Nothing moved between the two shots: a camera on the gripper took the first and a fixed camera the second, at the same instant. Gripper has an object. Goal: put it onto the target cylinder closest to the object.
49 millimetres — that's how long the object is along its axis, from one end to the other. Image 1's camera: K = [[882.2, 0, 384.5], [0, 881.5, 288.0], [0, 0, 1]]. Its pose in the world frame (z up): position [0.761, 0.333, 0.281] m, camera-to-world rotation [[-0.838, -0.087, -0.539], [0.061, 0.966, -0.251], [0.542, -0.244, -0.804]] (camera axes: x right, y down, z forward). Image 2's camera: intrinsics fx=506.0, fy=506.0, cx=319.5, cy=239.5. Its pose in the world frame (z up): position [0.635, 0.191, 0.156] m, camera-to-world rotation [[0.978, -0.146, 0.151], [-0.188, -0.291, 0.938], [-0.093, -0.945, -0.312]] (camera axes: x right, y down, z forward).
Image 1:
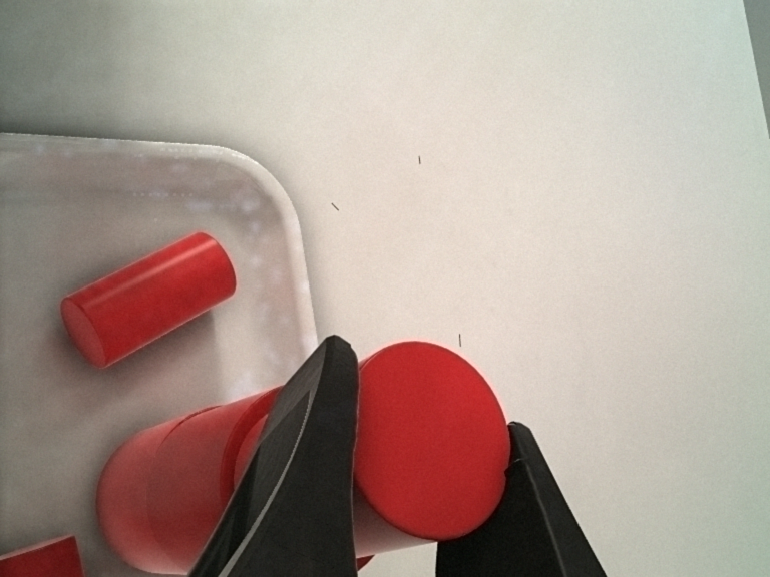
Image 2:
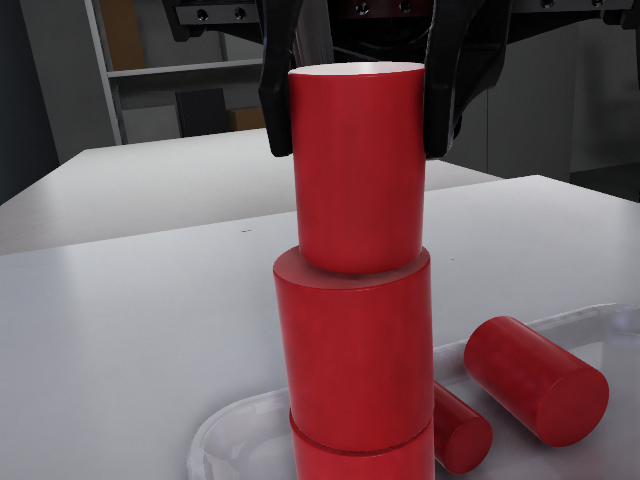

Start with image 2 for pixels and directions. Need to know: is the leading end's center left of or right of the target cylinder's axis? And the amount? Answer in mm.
right, 2.9 mm

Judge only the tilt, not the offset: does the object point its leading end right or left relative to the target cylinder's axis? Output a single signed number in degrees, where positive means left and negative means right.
+3

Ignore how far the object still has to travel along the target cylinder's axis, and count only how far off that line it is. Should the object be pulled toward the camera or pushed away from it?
pulled

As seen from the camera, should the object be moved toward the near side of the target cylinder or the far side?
near

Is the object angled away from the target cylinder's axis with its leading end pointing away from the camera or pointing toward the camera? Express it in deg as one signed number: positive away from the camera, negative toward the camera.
+5
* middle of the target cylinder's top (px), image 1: [315, 480]
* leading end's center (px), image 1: [308, 482]
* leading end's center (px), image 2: [359, 247]
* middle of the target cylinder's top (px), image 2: [350, 257]
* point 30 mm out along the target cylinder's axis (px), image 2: [342, 153]
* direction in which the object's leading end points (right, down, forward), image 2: [0.04, 0.92, 0.40]
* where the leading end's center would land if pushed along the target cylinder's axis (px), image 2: [360, 255]
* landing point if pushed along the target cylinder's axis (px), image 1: [303, 483]

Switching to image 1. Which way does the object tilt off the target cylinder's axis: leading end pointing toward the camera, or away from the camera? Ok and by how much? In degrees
away, 1 degree
